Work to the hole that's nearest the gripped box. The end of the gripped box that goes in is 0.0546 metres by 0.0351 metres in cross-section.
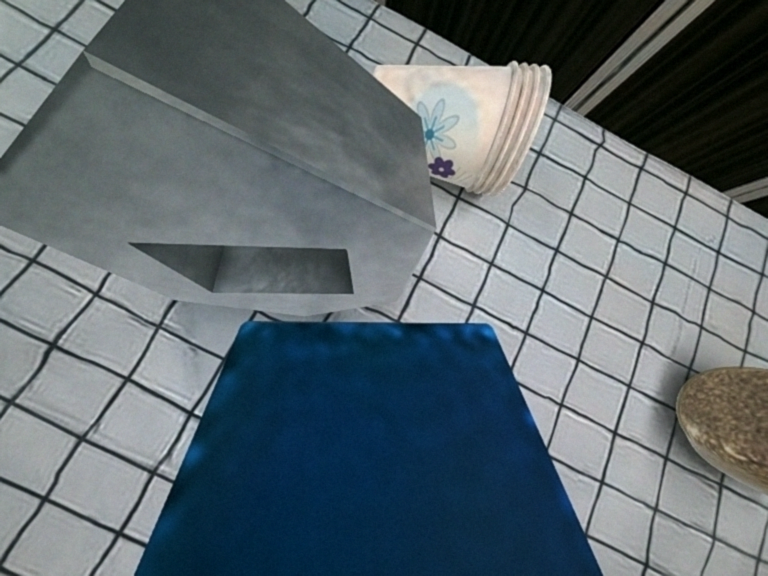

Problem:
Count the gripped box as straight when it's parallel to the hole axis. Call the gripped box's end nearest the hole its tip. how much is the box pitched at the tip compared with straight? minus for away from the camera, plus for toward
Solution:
-20.9°
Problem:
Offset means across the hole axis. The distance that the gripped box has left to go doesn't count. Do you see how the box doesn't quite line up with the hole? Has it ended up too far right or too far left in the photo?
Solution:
It's ended up too far right.
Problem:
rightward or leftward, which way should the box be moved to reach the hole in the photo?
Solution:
leftward
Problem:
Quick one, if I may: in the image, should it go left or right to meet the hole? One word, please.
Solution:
left
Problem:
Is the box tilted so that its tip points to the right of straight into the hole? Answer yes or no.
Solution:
yes
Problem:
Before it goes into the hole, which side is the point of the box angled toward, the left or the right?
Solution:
It's angled toward the right.
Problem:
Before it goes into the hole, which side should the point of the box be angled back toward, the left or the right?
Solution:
It should be angled back toward the left.
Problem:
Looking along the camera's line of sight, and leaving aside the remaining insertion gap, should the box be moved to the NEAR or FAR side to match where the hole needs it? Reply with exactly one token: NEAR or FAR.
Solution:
FAR
